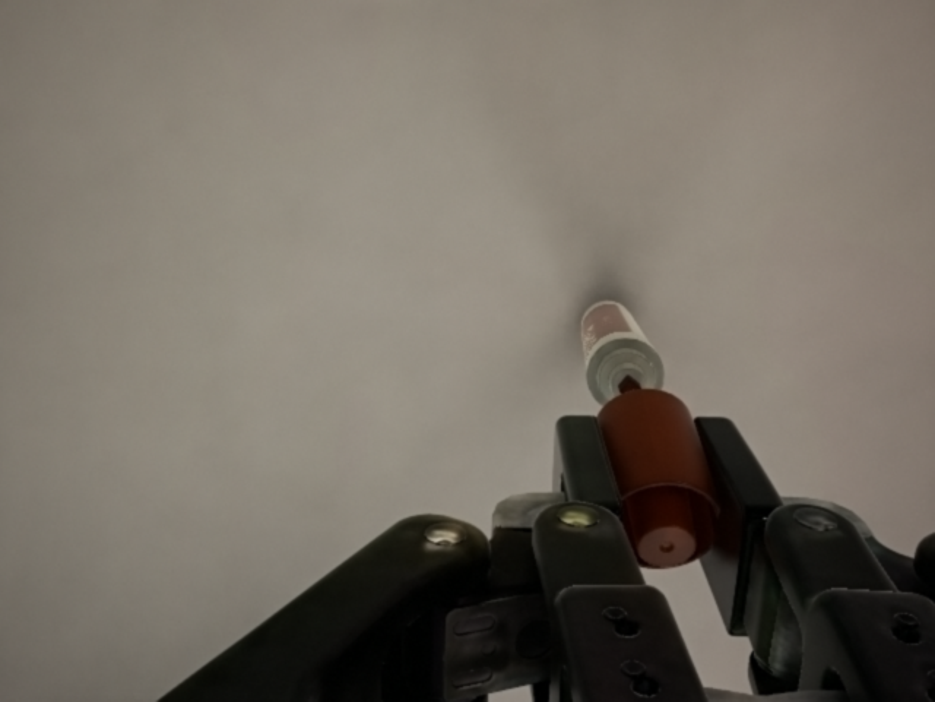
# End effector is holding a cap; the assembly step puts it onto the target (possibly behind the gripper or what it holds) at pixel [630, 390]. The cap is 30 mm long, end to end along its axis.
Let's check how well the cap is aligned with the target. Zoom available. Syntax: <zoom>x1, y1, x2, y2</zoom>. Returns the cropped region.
<zoom>560, 350, 760, 550</zoom>
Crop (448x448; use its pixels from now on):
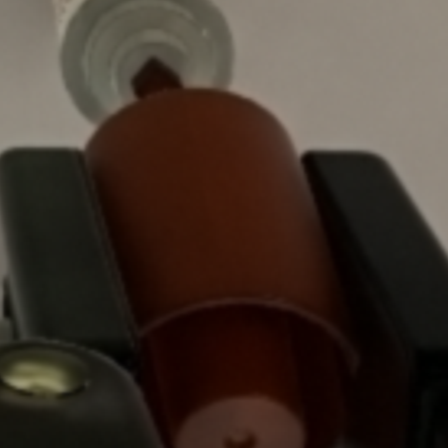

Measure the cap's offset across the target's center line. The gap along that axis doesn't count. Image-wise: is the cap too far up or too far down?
Too far down

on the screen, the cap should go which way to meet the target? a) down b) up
b

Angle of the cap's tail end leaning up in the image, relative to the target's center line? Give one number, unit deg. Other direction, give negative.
-25

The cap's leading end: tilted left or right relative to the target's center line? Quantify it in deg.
Left, 3 degrees

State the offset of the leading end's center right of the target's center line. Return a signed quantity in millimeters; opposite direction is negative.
+0.3
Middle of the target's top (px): (159, 92)
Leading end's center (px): (186, 174)
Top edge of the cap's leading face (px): (196, 84)
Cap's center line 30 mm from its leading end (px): (239, 440)
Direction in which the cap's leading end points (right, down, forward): [0.03, -0.55, 0.83]

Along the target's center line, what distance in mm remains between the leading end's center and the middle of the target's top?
Can't tell exactly when looking along the axis: roughly 18 to 39 mm. A look from the side would settle it.
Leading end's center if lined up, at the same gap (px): (182, 155)
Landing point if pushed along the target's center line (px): (162, 109)
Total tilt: 25 degrees
